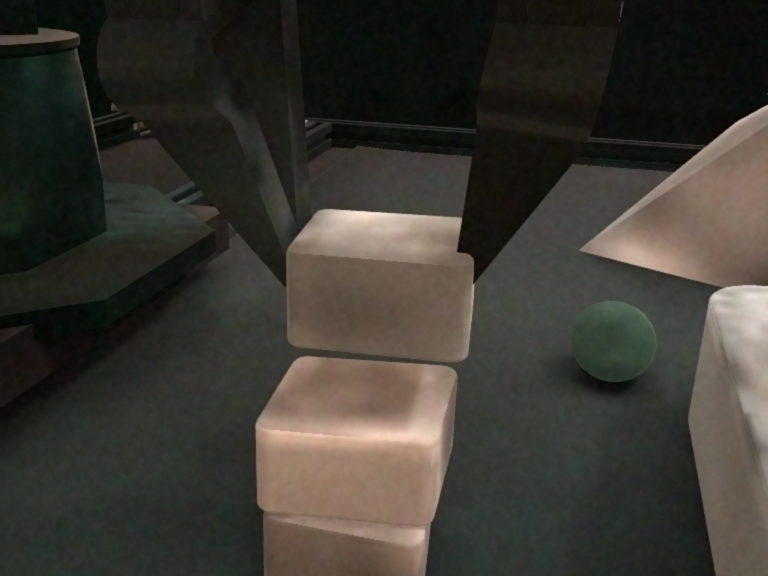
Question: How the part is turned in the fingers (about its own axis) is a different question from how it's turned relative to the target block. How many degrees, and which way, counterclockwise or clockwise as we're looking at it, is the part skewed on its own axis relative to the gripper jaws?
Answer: 7 degrees counterclockwise
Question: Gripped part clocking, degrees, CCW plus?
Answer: +7°
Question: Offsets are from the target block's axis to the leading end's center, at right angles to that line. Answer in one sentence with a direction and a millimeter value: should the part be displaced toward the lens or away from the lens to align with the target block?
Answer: It should be displaced 4.6 mm toward the lens.
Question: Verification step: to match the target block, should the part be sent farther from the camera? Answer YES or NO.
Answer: NO
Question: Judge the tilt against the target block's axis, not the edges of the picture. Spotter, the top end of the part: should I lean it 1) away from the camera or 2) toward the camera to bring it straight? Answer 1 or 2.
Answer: 2
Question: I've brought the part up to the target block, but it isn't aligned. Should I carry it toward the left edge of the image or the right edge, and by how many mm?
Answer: The left edge, 4.1 mm
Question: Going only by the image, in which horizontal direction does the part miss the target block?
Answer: Rightward
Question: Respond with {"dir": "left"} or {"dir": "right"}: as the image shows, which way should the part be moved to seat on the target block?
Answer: {"dir": "left"}
